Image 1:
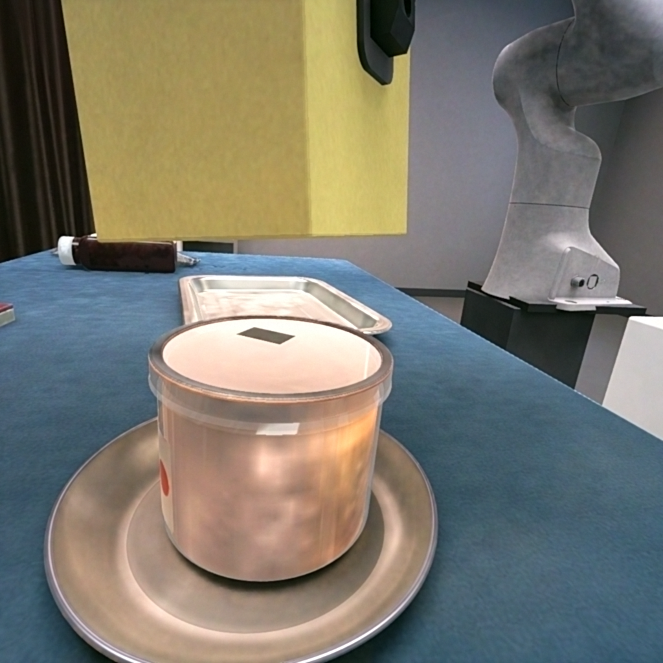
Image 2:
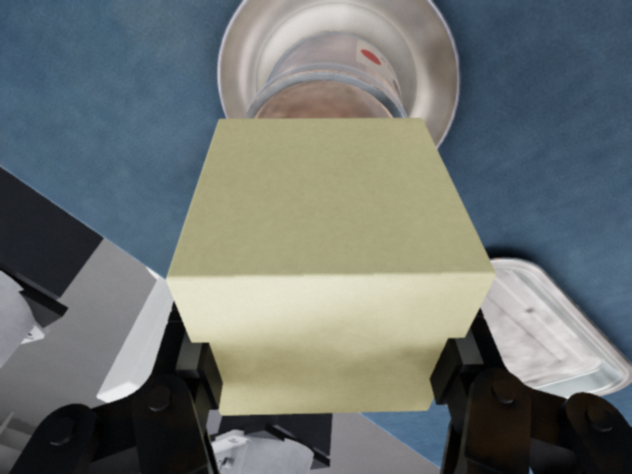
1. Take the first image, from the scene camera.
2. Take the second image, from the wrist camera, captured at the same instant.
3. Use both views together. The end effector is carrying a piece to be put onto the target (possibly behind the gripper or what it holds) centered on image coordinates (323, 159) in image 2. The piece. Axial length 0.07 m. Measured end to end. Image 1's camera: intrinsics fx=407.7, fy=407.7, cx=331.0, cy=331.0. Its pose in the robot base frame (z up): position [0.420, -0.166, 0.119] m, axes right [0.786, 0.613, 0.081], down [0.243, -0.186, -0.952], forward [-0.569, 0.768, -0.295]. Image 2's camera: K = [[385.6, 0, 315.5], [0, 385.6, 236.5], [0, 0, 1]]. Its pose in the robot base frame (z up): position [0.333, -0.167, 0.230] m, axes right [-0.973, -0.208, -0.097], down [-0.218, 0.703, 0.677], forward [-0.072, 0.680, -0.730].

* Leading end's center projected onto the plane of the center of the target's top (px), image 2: (326, 151)

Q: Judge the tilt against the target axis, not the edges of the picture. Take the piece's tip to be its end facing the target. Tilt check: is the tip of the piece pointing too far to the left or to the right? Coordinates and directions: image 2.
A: left
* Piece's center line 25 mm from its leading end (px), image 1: (265, 154)
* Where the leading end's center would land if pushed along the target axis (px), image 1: (266, 348)
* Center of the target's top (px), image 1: (276, 346)
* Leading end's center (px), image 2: (319, 199)
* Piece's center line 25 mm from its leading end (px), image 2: (321, 243)
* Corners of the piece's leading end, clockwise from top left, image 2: (218, 117), (422, 116), (392, 257), (243, 259)
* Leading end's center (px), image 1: (269, 238)

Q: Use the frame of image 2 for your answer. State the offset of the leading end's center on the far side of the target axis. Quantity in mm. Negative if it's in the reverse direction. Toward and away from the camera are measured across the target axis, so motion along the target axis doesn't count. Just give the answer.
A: -4.6

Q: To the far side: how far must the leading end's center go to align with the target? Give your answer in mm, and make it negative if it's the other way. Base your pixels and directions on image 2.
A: 4.6
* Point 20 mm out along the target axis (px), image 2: (320, 183)
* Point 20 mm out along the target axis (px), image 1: (278, 290)
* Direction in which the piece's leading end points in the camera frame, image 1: [0.02, 0.97, 0.23]

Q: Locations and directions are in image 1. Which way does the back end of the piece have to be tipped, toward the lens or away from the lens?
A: Toward the lens

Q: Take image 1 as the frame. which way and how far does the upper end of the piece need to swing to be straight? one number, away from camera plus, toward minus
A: -5°
